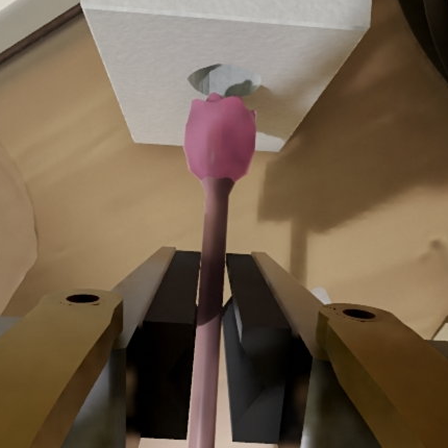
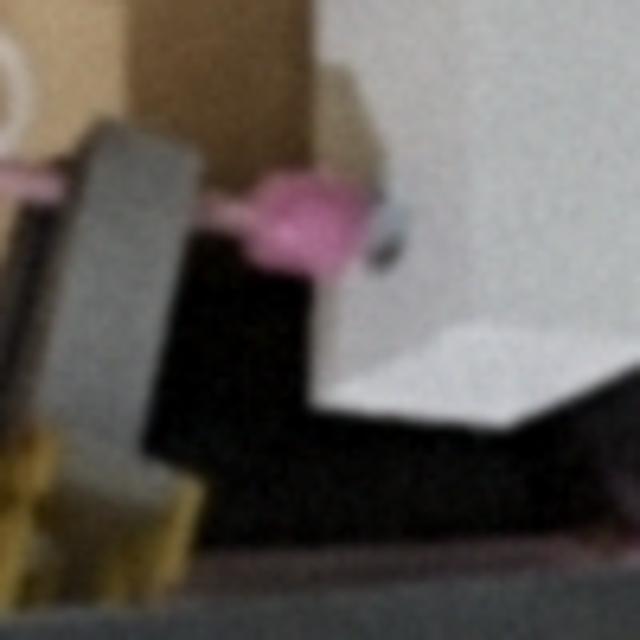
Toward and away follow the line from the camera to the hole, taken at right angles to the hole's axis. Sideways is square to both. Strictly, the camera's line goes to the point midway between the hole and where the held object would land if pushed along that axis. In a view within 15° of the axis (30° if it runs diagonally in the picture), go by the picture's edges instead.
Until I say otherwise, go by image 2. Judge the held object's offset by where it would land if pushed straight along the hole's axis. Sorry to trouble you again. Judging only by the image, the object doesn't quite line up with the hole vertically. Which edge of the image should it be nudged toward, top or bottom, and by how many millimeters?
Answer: Top, 2.8 mm
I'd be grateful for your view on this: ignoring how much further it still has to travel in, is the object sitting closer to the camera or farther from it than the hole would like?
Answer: closer
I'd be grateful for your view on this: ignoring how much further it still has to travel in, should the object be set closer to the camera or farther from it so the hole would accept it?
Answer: farther
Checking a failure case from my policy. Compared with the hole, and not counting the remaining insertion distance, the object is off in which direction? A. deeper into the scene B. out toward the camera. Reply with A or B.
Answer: B
